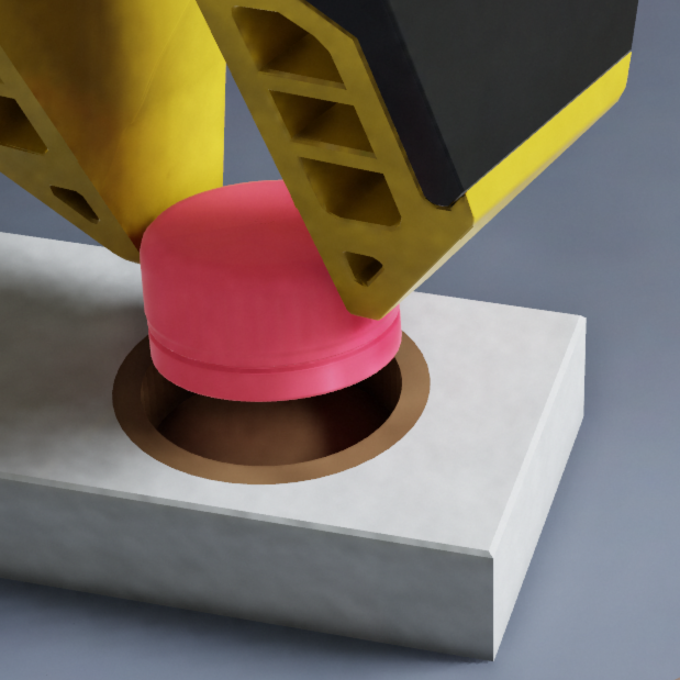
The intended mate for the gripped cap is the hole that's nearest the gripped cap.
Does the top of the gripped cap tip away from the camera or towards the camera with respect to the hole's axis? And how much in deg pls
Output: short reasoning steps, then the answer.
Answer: Bottom at [277, 346]
10 mm back along its center line: [270, 272]
If it were straight, that would be at [272, 279]
The difference has a component of 8.0 px away from the camera
At about 4.6 px/mm, that's 8.0 / 4.6 = 1.7 mm
Its top leans asin(1.7 / 10) = 10° that way, so its bottom points towards the camera
=> away, 10°
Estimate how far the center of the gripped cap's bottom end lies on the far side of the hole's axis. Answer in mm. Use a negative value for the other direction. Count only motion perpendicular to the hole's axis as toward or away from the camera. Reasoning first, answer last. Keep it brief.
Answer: Bottom at [277, 346], hole at [271, 385]
Gap along the axis ≈ 2.8 mm
Pushed straight in, it lands at [278, 364]
Its miss has a component of 20.2 px away from the camera
Scale that way ≈ 4.76 px/mm
Offset = 20.2 / 4.76 = 4.2 mm
=> +4.2
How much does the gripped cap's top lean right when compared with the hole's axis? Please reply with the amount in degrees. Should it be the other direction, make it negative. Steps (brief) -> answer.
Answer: Bottom at [277, 346]
10 mm back along its center line: [270, 272]
If it were straight, that would be at [272, 279]
The difference has a component of 1.3 px left
At about 8.19 px/mm, that's 1.3 / 8.19 = 0.2 mm
Its top leans asin(0.2 / 10) = 1° that way, so its bottom points right
=> -1
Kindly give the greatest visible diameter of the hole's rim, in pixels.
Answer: 262 px
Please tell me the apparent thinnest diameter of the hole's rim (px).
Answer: 155 px
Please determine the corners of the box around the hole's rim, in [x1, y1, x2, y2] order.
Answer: [140, 310, 402, 466]
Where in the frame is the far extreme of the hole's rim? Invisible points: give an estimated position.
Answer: [266, 310]
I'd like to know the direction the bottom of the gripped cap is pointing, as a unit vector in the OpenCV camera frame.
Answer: [0.03, 0.88, 0.48]
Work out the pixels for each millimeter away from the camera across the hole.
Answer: 4.8
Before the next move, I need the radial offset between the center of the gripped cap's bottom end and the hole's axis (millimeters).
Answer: 4.4 mm
